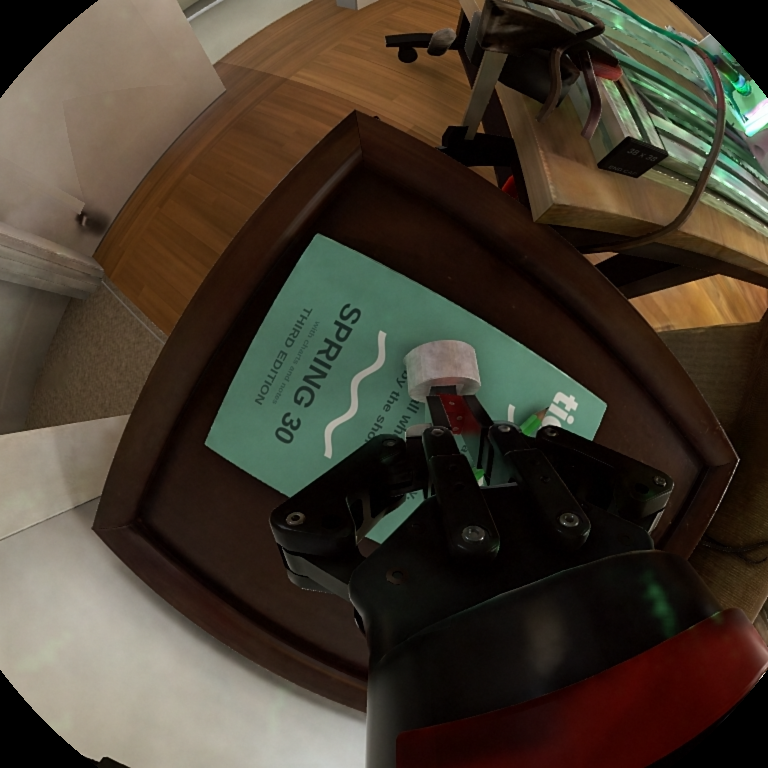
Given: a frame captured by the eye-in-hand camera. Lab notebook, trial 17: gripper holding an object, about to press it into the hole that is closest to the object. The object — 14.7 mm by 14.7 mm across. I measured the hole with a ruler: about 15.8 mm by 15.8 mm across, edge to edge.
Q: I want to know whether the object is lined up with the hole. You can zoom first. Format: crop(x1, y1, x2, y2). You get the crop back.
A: crop(380, 350, 480, 450)
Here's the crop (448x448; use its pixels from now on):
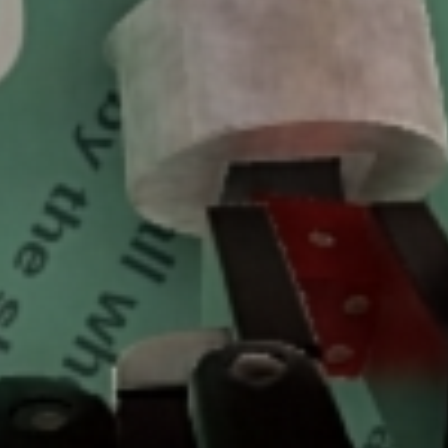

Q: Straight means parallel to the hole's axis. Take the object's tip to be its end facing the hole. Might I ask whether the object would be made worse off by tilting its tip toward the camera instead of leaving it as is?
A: No

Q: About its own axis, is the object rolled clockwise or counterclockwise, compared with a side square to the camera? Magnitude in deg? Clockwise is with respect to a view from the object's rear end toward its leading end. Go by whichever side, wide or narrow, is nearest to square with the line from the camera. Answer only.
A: clockwise, 24.9°

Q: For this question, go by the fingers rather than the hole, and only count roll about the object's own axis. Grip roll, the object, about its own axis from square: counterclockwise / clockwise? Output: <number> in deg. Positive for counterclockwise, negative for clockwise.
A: -9.8

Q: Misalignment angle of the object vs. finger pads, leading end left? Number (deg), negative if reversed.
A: -0.1

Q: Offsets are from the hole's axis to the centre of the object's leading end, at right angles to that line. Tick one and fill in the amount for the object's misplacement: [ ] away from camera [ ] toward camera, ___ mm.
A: Away from camera, 9.0 mm

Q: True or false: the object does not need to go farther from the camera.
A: True

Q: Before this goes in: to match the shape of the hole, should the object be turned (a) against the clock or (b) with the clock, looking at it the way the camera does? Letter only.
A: a

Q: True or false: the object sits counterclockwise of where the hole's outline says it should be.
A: False.

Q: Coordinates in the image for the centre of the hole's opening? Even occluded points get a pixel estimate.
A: (290, 185)

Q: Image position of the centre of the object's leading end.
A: (296, 245)

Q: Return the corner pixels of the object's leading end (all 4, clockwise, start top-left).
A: (251, 190), (371, 203), (338, 297), (222, 286)

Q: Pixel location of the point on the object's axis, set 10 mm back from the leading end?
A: (309, 301)

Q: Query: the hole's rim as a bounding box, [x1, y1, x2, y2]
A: [216, 155, 370, 213]

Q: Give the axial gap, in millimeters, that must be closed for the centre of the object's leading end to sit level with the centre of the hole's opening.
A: 4.3 mm

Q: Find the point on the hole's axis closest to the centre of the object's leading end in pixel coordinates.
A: (294, 221)
